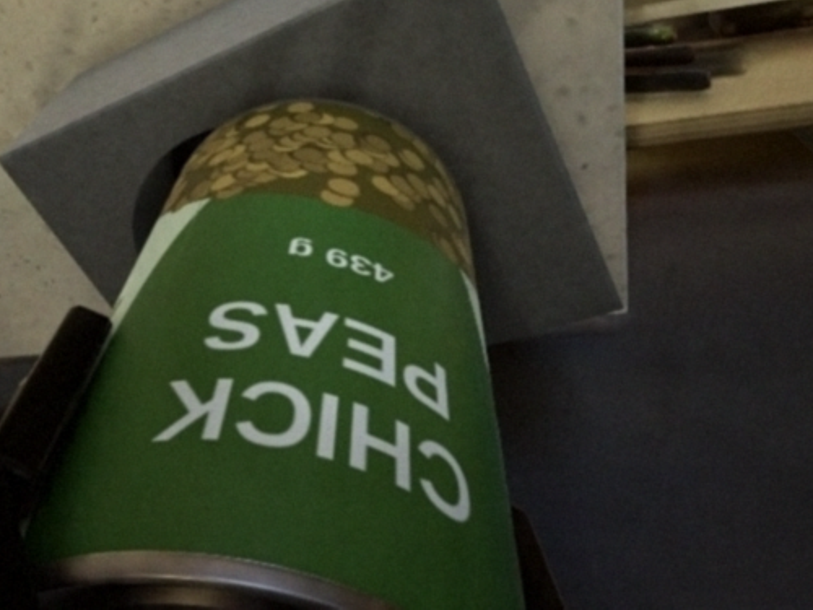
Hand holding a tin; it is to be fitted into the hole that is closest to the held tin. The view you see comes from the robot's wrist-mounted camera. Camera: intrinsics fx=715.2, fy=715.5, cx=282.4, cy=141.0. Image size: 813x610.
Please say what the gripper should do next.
Move the tin 1.12 cm left and 1.19 cm away from the camera. Then push it straight in.
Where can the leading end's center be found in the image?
[316, 228]
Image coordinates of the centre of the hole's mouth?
[269, 248]
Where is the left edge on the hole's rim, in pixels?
[132, 218]
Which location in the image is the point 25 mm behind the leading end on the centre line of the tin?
[306, 292]
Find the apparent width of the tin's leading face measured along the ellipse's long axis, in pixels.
290
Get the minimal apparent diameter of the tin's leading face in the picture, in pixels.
236
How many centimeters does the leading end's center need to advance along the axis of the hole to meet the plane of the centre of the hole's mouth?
0.29 cm
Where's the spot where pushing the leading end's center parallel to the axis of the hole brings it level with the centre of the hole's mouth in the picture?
[317, 222]
